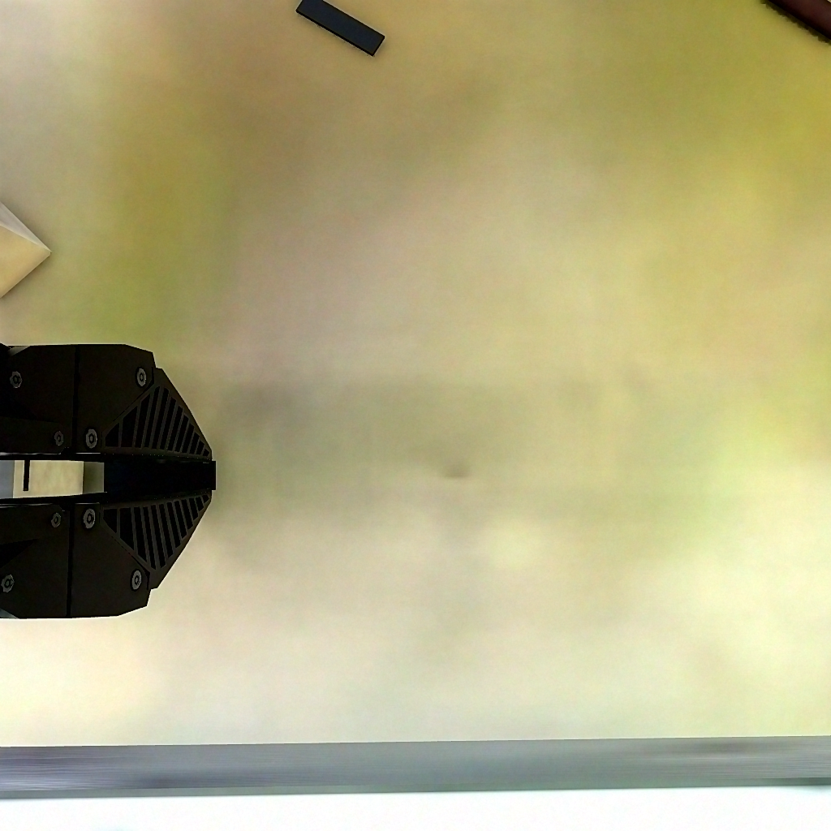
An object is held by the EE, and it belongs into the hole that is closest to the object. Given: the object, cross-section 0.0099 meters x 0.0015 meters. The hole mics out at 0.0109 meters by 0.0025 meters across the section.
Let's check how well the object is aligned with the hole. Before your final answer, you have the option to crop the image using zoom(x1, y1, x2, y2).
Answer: zoom(0, 360, 280, 640)
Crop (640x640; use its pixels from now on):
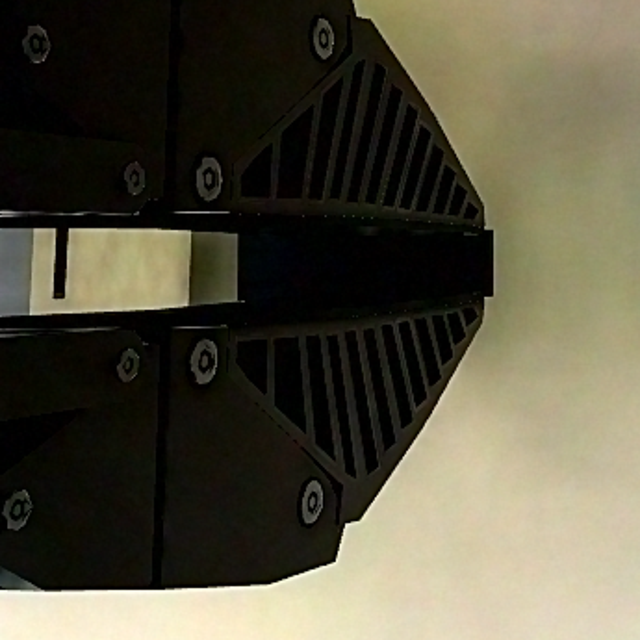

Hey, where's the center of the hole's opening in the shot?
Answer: [61, 255]

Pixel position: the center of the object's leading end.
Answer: [239, 267]

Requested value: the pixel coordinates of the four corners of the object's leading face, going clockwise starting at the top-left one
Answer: [237, 233], [242, 233], [242, 300], [236, 300]

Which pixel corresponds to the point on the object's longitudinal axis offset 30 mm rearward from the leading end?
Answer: [439, 263]

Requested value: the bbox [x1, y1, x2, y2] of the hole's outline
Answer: [53, 217, 68, 293]

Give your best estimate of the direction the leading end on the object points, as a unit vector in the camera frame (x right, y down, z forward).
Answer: [-1.00, 0.02, 0.03]

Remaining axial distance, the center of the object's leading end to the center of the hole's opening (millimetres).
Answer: 24 mm

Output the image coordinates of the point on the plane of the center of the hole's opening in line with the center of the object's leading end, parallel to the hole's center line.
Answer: [76, 267]

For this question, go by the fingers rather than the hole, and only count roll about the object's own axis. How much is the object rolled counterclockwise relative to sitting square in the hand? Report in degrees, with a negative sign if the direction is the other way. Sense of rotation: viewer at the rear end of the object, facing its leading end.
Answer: +2

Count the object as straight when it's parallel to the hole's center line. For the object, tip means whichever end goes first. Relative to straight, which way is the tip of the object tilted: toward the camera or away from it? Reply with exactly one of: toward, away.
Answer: away

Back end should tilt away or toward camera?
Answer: away

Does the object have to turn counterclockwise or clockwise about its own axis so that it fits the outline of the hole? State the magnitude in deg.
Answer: clockwise, 1 deg

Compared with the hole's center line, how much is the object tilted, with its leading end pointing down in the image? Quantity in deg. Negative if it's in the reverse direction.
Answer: +1

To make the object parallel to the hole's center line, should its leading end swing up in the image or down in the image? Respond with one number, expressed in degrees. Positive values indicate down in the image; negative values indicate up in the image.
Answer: -1

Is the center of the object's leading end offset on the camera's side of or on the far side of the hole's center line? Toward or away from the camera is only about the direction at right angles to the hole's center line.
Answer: far side

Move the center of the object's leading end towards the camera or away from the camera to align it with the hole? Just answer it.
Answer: towards

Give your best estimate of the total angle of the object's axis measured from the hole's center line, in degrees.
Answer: 3 deg
